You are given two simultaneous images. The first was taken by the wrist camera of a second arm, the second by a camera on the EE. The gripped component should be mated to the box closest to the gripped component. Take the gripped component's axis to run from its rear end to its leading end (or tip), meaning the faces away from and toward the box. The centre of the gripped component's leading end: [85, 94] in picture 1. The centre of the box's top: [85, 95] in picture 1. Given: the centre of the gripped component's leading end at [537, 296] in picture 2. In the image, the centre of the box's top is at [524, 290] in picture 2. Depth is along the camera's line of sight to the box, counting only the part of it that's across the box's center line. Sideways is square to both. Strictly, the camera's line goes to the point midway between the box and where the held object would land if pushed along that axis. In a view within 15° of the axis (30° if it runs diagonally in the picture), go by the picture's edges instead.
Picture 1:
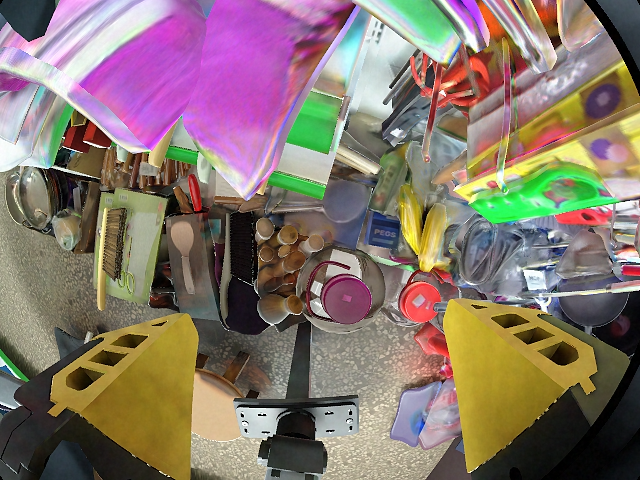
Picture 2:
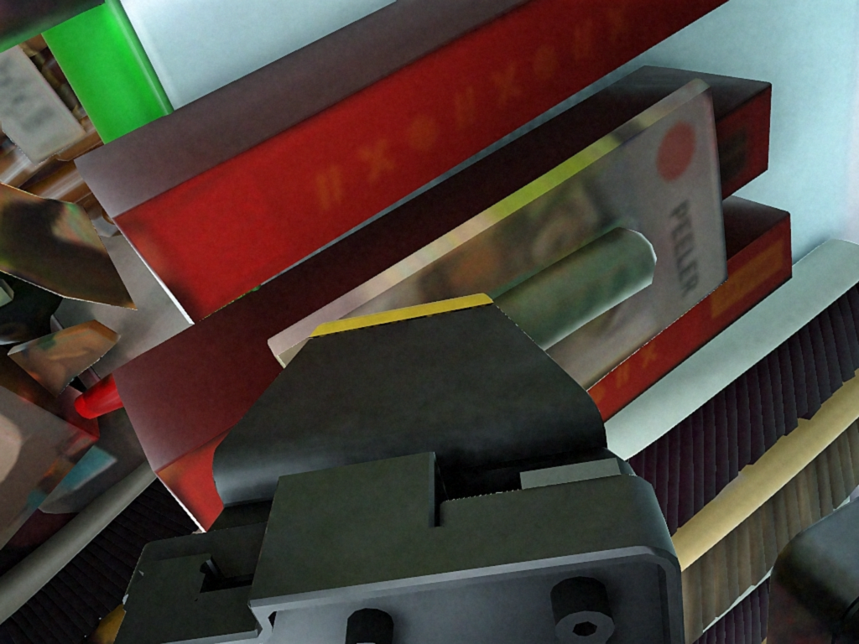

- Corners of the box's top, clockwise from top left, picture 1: [103, 49], [113, 48], [70, 148], [62, 146]
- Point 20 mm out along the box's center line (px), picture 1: [78, 91]
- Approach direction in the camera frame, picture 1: [-0.02, -0.02, 1.00]
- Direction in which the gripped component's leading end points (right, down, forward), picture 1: [-0.01, -0.03, 1.00]
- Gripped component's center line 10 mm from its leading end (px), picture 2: [561, 310]
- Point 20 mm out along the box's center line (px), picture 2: [574, 317]
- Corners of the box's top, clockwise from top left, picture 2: [155, 473], [771, 80], [772, 167], [216, 552]
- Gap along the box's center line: 3.1 mm
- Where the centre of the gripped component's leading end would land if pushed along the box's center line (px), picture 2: [530, 292]
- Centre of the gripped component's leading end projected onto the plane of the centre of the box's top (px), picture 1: [86, 94]
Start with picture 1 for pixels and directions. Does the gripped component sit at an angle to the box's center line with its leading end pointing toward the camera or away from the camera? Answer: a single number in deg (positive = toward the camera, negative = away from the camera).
0.5
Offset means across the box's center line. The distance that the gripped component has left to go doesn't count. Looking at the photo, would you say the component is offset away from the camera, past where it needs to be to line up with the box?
No
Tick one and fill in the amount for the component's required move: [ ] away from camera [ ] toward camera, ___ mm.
Away from camera, 1.4 mm
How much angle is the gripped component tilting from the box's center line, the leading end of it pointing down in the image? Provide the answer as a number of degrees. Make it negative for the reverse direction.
-0.6
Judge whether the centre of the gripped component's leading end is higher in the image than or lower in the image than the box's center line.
Higher
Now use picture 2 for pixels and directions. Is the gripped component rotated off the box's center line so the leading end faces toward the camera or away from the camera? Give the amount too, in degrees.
0.8° away
